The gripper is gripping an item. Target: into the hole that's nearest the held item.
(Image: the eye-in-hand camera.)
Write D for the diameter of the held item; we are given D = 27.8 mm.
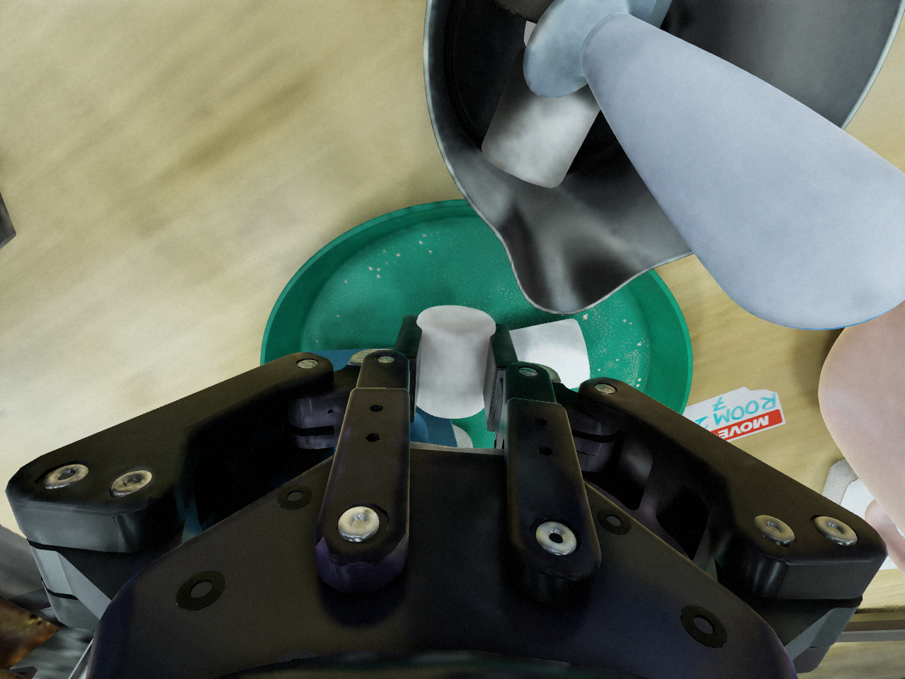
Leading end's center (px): [449, 398]
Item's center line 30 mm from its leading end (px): [456, 324]
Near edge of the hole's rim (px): [377, 472]
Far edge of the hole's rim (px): [386, 402]
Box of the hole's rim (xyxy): [334, 402, 428, 472]
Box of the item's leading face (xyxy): [412, 379, 486, 421]
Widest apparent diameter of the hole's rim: 94 px
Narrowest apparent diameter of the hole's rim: 69 px
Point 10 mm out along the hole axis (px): [382, 413]
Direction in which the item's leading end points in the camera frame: [-0.08, 0.90, 0.42]
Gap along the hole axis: 4.3 mm
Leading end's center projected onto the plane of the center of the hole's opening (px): [448, 407]
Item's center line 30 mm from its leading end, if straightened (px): [456, 330]
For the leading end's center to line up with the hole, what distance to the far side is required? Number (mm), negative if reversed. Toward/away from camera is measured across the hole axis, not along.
-14.3
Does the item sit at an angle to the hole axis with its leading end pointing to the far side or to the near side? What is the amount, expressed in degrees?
Near side, 9°
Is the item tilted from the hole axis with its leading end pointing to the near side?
Yes
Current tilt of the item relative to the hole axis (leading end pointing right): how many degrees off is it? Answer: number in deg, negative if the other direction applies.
-1
